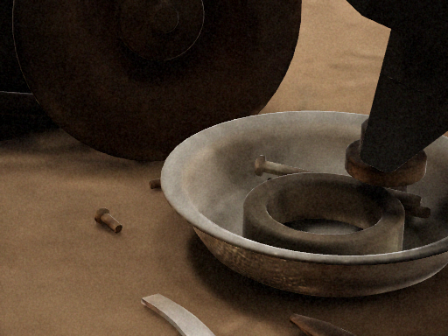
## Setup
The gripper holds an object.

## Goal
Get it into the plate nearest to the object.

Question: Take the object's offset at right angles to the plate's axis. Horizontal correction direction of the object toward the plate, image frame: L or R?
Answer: L
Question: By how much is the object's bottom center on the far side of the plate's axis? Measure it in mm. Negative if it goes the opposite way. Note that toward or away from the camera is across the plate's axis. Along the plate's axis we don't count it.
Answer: +6.0
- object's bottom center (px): [384, 169]
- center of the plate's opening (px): [331, 178]
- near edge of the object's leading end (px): [384, 187]
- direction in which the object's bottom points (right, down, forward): [-0.04, 0.90, 0.43]
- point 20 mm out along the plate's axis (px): [335, 118]
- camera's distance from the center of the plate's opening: 51.9 cm
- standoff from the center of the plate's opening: 1.2 mm
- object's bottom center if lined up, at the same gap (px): [331, 174]
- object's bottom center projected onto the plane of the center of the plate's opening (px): [384, 173]
